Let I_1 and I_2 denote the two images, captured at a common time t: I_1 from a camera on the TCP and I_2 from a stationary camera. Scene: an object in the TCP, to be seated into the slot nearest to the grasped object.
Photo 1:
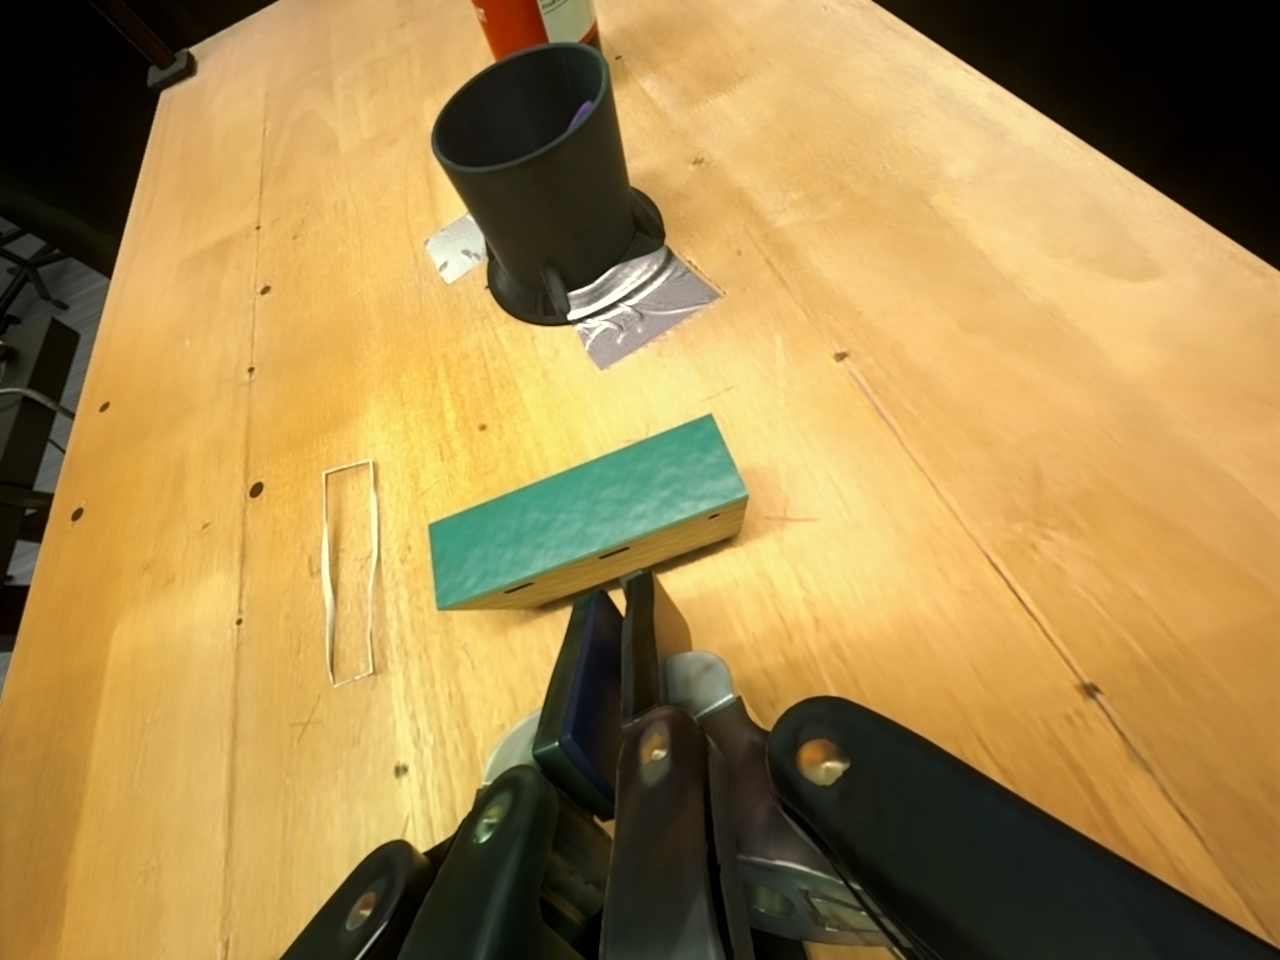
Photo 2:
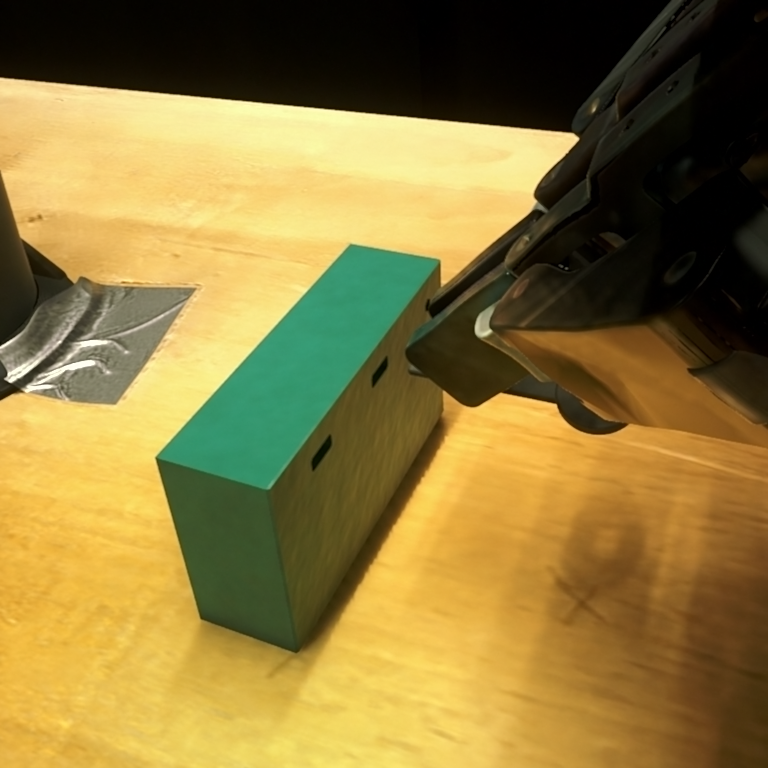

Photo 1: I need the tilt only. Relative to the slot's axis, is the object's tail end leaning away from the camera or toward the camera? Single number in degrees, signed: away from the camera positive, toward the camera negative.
-1
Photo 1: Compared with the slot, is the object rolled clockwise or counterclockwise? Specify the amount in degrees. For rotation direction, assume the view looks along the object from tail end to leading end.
counterclockwise, 22 degrees
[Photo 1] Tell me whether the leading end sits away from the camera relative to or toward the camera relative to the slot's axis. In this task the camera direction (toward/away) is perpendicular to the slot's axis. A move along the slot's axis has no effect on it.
toward
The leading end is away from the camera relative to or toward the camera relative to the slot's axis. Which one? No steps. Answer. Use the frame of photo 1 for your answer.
toward
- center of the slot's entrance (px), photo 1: (614, 553)
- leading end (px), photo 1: (630, 571)
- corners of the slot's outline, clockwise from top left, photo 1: (597, 557), (627, 546), (630, 548), (601, 559)
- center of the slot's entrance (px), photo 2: (379, 371)
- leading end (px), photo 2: (413, 358)
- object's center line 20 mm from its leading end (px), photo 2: (494, 375)
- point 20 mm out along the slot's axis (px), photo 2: (459, 389)
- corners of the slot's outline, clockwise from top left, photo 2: (387, 354), (388, 366), (372, 389), (371, 376)
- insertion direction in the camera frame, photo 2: [-0.91, -0.21, 0.35]
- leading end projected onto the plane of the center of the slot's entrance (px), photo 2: (385, 352)
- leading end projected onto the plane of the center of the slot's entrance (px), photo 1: (623, 547)
